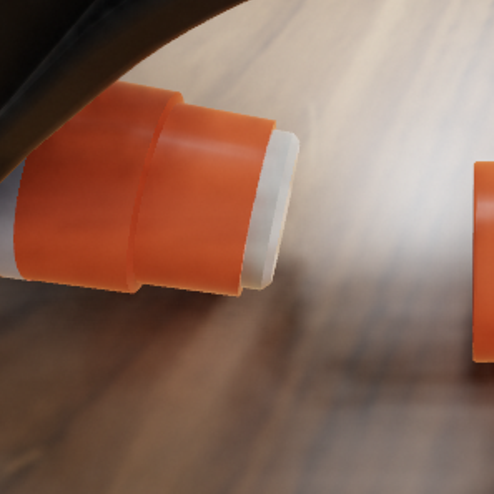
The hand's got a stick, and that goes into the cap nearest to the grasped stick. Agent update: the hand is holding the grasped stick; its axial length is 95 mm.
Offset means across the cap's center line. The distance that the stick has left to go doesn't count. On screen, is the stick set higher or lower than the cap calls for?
higher
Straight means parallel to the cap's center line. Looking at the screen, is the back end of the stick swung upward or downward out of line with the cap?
upward
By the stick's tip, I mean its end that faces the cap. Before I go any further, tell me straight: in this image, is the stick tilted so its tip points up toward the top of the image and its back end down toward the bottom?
No
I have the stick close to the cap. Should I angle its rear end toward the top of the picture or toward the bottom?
Bottom
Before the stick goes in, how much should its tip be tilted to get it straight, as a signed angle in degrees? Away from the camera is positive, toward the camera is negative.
-12°
